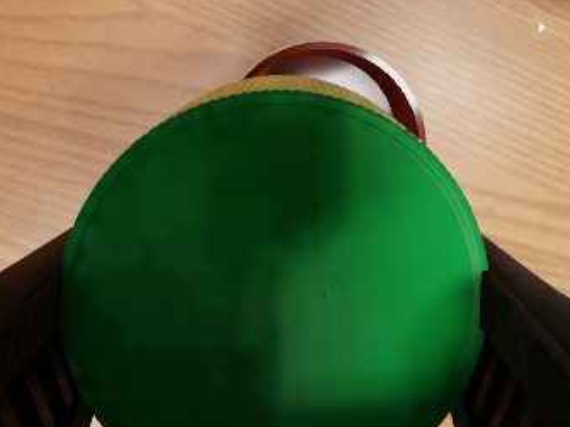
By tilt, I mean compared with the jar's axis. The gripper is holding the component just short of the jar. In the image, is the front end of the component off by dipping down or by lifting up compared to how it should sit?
up

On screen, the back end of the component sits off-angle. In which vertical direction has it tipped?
Down

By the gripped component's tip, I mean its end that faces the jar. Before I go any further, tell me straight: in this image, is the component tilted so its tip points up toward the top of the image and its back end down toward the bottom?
Yes

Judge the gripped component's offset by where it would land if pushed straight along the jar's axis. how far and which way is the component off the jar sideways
11.3 mm left

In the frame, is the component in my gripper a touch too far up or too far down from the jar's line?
down

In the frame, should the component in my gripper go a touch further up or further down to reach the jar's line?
up

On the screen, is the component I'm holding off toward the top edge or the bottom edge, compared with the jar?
bottom
